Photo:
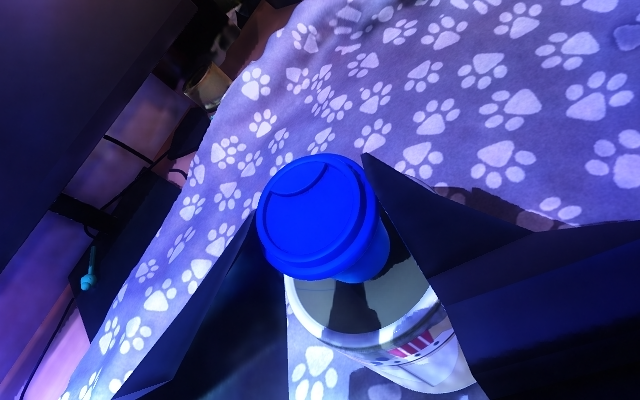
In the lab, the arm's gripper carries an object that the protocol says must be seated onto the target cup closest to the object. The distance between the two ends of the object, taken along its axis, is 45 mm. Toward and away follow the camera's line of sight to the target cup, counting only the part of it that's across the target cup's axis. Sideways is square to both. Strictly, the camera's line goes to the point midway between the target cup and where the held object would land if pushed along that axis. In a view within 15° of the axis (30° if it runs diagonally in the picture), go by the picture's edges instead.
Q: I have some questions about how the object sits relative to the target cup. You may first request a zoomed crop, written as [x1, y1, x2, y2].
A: [150, 10, 540, 400]
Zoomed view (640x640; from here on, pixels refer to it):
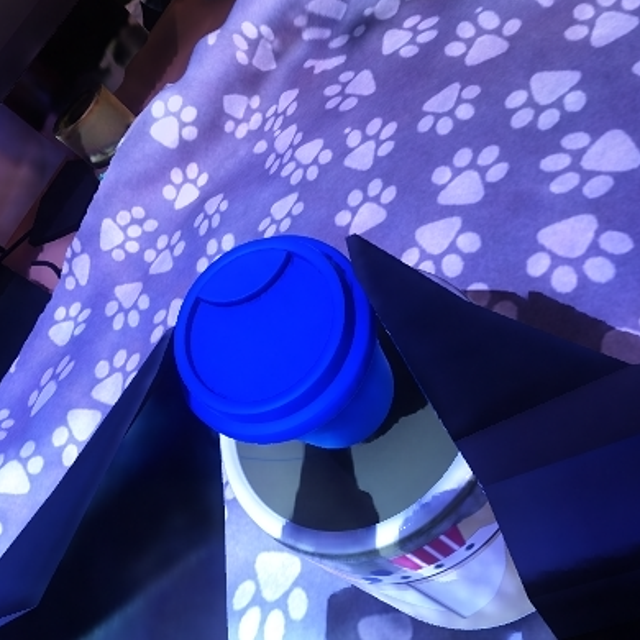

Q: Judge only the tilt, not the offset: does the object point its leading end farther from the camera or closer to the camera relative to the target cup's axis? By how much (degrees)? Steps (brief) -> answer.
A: Leading end at [337, 391]
30 mm back along its center line: [287, 349]
If it were straight, that would be at [263, 333]
The difference has a component of 25.5 px closer to the camera
At about 3.62 px/mm, that's 25.5 / 3.62 = 7.0 mm
Its back end leans asin(7.0 / 30) = 13° that way, so its leading end points farther from the camera
Final answer: 13° farther

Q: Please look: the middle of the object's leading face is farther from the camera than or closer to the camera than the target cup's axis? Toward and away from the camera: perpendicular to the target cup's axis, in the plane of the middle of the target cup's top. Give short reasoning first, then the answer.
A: Leading end at [337, 391], target cup at [341, 393]
Gap along the axis ≈ 7.8 mm
Pushed straight on, it lands at [353, 403]
Its miss has a component of 15.6 px closer to the camera
Scale that way ≈ 3.33 px/mm
Offset = 15.6 / 3.33 = 4.7 mm
Final answer: closer

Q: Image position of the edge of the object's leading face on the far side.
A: [297, 359]

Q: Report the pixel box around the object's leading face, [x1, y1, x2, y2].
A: [284, 336, 395, 449]

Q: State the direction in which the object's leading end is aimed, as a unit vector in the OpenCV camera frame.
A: [0.40, 0.38, 0.83]
